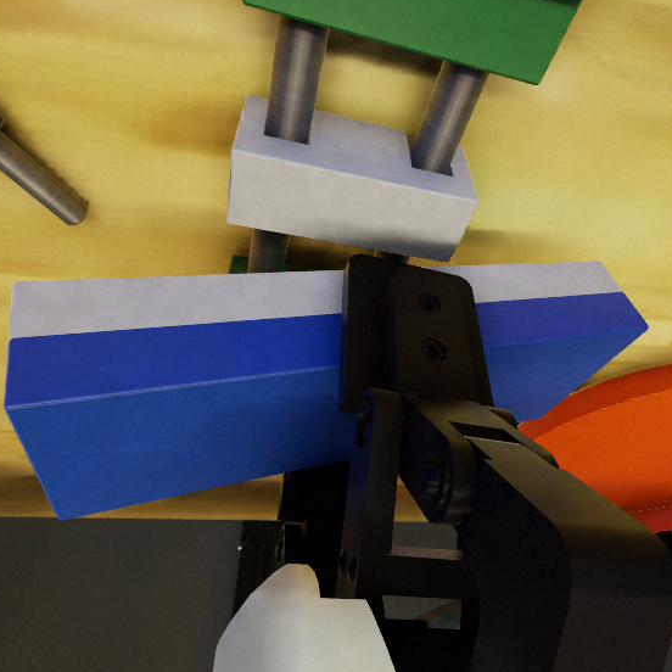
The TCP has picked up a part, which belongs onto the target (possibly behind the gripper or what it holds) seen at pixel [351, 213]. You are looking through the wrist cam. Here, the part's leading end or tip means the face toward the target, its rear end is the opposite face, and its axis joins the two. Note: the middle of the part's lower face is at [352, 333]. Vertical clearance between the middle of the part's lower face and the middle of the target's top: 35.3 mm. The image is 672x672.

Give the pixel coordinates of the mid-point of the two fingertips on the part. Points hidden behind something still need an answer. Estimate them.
[366, 338]
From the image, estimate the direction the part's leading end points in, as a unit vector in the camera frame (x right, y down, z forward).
[-0.32, -0.79, 0.52]
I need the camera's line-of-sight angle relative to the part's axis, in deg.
60
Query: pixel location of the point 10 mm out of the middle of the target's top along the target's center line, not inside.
[351, 233]
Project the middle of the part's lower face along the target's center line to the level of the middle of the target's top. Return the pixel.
[351, 255]
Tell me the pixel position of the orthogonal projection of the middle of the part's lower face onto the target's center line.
[353, 291]
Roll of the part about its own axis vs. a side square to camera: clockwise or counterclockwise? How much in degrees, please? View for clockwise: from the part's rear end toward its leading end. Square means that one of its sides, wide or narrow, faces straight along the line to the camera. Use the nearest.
27 degrees clockwise
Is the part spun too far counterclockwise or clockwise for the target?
Clockwise
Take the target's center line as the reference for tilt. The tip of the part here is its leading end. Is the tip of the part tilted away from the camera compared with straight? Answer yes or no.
no
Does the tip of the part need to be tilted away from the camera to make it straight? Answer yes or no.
yes
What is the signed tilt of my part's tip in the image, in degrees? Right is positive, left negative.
-16°
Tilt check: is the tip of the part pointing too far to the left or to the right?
left
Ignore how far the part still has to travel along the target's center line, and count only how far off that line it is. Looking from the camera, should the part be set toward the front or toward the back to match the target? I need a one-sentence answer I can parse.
It should be set toward the front.
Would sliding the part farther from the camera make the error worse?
Yes
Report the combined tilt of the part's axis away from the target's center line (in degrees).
18
